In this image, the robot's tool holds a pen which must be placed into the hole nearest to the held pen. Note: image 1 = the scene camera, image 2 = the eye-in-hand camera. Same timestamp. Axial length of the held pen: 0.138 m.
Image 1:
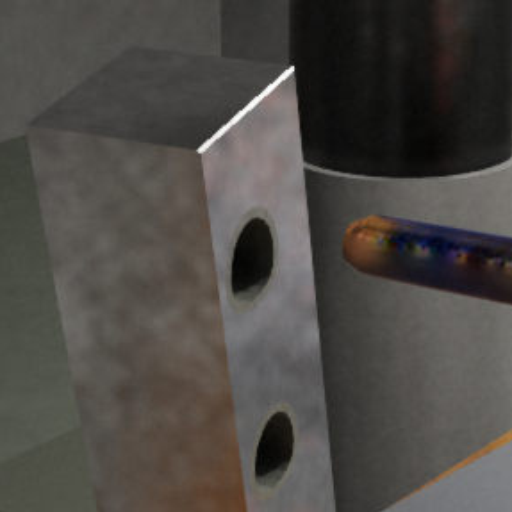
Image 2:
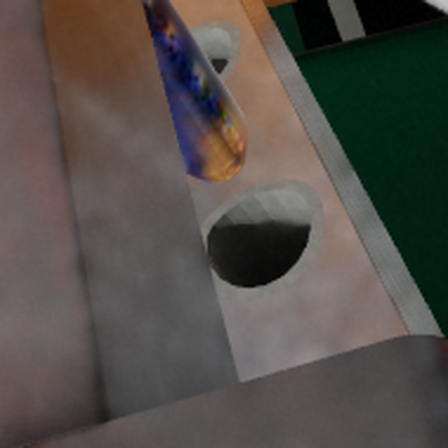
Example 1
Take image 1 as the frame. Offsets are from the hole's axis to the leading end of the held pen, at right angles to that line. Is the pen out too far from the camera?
No

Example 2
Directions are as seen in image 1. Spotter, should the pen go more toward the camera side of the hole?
No

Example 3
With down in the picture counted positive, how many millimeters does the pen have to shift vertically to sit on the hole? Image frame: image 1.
6.9 mm

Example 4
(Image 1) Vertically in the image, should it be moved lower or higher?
Lower

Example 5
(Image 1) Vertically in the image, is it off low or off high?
High

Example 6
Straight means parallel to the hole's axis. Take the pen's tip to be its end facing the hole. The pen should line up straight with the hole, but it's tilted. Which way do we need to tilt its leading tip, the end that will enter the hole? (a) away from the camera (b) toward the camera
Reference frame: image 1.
b

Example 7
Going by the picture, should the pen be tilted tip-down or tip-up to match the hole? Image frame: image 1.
tip-down

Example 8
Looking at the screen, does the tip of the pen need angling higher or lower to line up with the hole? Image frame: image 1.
Lower

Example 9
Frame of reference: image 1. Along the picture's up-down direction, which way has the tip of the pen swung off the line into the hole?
Upward
